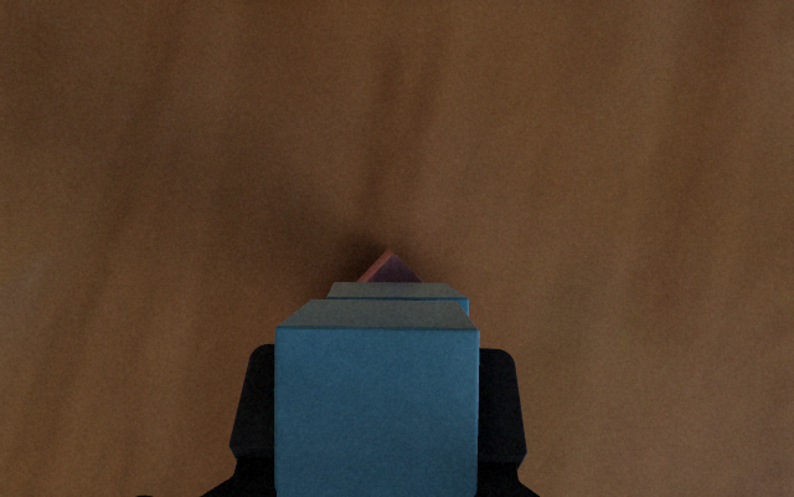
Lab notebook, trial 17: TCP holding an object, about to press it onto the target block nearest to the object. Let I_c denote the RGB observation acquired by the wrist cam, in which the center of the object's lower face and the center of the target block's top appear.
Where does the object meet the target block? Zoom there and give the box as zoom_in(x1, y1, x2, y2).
zoom_in(170, 177, 490, 497)
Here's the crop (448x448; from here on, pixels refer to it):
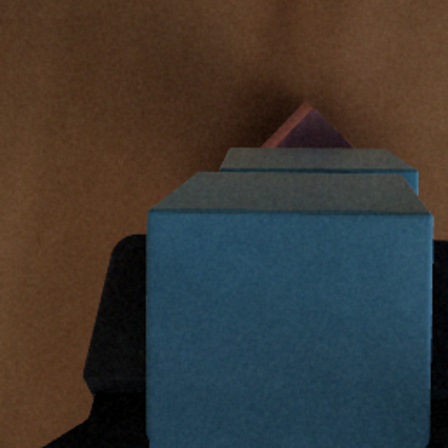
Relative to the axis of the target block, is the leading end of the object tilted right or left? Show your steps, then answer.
Leading end at x=298, y=274
30 mm back along its center line: x=288, y=353
If it were straight, that would be at x=311, y=353
The difference has a component of 22.5 px left
At about 9.59 px/mm, that's 22.5 / 9.59 = 2.3 mm
Its back end leans asin(2.3 / 30) = 4° that way, so its leading end points right
Answer: Right
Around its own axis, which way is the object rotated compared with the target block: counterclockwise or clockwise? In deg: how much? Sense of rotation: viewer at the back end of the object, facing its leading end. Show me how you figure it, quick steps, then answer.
Across its leading end, its midline runs from x=195, y=273 to x=401, y=275
Matched to the target block, that would run from x=195, y=272 to x=401, y=275
So it's rolled about 0°
Answer: 0°
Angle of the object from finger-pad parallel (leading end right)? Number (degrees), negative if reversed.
0
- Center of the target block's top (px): x=318, y=268
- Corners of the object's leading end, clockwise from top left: x=196, y=170, x=403, y=173, x=400, y=377, x=195, y=374
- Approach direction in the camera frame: [-0.07, -0.04, 1.00]
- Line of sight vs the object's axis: 16°
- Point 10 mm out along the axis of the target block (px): x=323, y=288
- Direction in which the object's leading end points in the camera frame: [0.01, -0.04, 1.00]
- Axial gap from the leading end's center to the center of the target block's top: 2.6 mm
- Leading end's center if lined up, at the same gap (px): x=319, y=273
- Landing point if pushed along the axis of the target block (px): x=297, y=269
